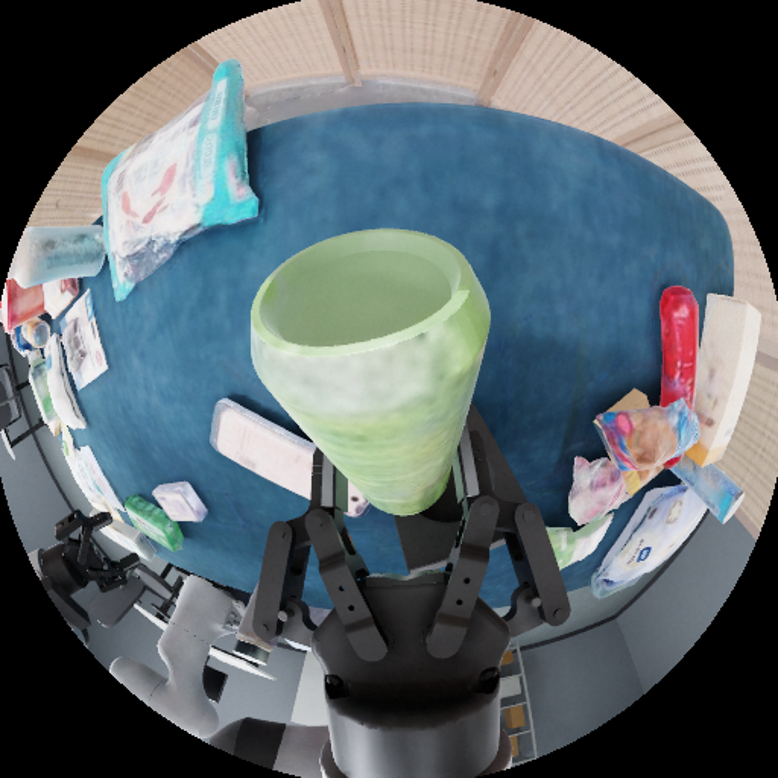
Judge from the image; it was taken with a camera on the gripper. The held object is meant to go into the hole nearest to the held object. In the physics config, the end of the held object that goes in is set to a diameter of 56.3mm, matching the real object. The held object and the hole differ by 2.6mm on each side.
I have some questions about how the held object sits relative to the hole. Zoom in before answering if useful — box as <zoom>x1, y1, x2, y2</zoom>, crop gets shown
<zoom>210, 210, 610, 610</zoom>
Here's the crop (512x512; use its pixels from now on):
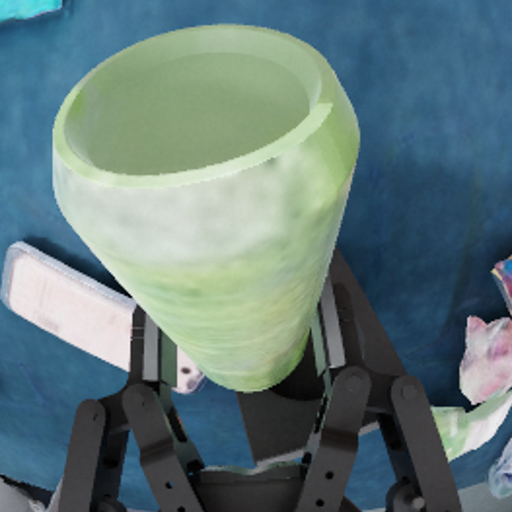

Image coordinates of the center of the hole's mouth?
[306, 345]

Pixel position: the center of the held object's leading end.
[249, 342]

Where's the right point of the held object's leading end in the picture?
[300, 333]

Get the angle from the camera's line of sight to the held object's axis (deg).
17°

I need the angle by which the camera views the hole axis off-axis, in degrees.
26°

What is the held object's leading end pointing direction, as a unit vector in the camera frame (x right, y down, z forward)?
[0.12, 0.56, 0.82]

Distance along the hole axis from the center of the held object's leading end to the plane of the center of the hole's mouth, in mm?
7.1 mm

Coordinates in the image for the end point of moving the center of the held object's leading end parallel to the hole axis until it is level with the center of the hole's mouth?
[251, 347]

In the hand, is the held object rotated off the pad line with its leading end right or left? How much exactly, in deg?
0°

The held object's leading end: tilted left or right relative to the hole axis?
left

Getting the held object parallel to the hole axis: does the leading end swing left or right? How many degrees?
right, 3°

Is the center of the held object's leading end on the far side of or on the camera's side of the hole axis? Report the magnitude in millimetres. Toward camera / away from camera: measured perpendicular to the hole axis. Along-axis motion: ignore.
far side, 4.7 mm

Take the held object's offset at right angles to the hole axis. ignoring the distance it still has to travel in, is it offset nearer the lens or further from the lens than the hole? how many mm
further from the lens, 4.7 mm

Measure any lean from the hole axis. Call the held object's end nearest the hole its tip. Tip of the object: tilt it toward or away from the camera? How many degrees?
Toward, 11°
